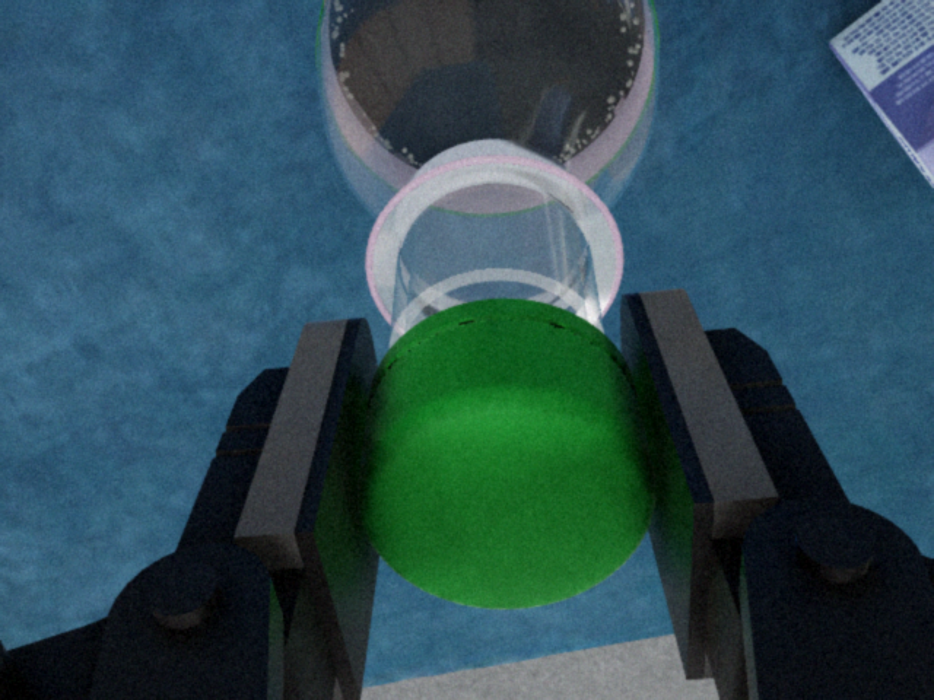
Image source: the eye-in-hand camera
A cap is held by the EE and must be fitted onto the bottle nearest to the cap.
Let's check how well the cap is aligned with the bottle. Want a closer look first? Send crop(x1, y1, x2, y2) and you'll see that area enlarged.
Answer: crop(280, 180, 710, 610)
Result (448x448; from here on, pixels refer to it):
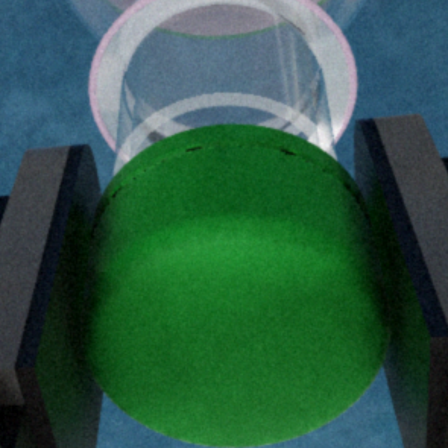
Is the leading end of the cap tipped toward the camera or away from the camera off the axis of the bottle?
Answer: Away
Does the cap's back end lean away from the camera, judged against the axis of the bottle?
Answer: No
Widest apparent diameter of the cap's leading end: 279 px
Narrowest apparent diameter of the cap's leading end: 221 px
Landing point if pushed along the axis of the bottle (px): (229, 217)
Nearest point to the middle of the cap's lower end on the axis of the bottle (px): (226, 210)
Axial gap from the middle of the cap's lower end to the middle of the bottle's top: 4.1 mm
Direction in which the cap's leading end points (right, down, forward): [0.01, -0.55, 0.83]
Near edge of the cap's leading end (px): (226, 122)
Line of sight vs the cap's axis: 38°
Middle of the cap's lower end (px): (230, 243)
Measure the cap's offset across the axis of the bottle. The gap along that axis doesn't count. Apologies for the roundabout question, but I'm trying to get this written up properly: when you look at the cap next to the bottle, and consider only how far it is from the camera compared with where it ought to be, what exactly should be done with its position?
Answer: Move it closer to the camera
